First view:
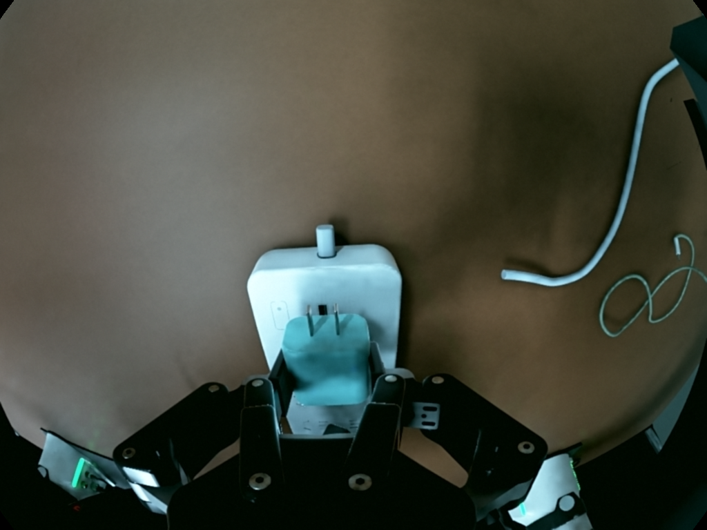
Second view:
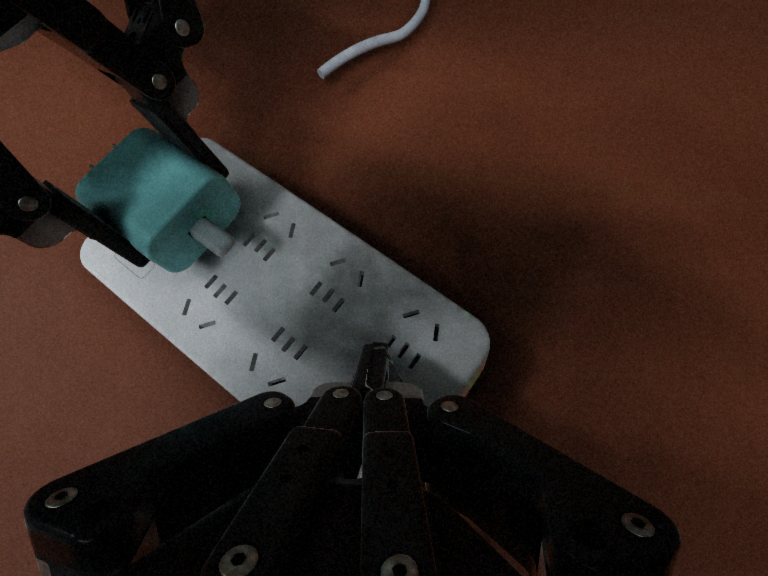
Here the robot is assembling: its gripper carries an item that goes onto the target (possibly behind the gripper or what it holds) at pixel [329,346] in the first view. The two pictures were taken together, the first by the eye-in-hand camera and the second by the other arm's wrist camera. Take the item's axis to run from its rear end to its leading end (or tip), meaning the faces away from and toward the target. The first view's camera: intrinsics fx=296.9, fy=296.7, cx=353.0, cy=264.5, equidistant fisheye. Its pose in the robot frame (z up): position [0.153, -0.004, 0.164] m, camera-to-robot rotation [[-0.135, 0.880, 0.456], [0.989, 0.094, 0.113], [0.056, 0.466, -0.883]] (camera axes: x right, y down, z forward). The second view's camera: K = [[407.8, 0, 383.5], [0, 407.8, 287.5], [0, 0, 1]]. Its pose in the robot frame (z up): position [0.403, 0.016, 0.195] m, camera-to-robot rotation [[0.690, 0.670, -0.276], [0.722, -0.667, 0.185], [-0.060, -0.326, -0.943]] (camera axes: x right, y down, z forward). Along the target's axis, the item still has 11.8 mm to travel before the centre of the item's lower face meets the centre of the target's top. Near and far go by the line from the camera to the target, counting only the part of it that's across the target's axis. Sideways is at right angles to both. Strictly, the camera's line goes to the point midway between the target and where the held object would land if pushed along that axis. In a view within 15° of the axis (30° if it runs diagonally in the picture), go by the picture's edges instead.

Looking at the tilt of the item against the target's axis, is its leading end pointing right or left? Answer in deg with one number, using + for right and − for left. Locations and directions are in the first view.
0
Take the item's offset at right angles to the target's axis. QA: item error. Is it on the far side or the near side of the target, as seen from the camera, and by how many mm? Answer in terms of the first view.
Near side, 13.9 mm
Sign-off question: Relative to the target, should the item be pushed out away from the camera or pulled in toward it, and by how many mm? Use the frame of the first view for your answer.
Out away from the camera, 13.9 mm
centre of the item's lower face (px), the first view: (329, 343)
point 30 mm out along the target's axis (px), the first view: (329, 382)
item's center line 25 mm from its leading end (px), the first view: (328, 376)
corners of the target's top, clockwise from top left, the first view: (243, 273), (403, 265), (393, 394), (279, 399)
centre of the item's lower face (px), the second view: (181, 217)
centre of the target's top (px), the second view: (213, 246)
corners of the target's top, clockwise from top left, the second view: (67, 253), (196, 128), (363, 239), (234, 397)
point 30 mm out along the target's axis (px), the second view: (178, 214)
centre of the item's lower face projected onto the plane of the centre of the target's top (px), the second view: (194, 229)
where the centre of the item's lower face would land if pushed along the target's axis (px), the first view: (329, 329)
